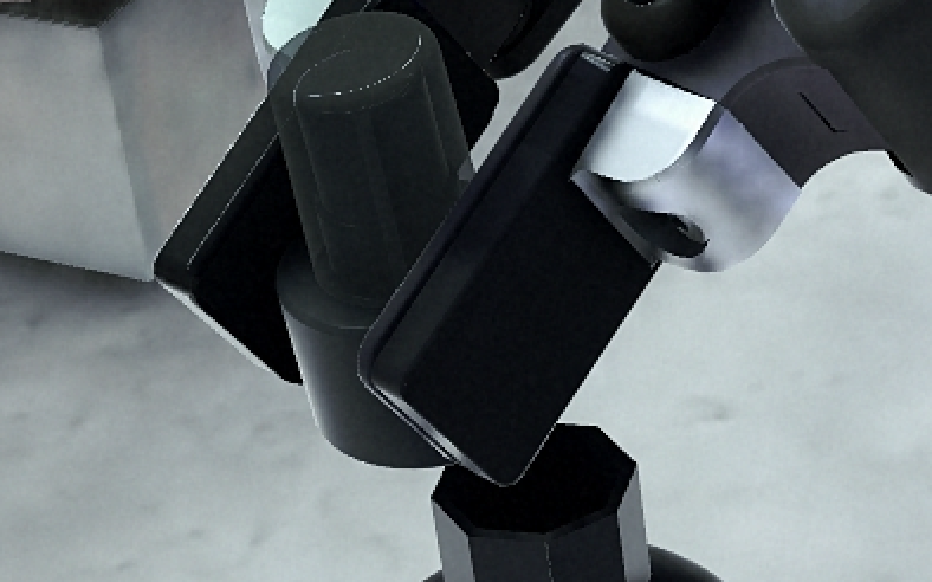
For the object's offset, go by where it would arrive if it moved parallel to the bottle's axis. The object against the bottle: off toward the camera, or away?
away

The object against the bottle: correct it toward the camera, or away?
toward the camera

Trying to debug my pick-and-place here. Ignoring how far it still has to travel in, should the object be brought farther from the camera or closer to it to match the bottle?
Closer

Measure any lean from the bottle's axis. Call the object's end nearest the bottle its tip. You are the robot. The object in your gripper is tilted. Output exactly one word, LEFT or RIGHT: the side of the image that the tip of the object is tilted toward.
RIGHT

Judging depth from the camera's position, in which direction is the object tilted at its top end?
Toward the camera's position

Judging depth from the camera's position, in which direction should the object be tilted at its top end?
Away from the camera's position

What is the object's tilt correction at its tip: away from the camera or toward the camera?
The tip needs 2° toward the camera.

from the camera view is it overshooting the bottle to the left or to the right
to the left

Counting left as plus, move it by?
-7.9 mm

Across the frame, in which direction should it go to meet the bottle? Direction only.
right
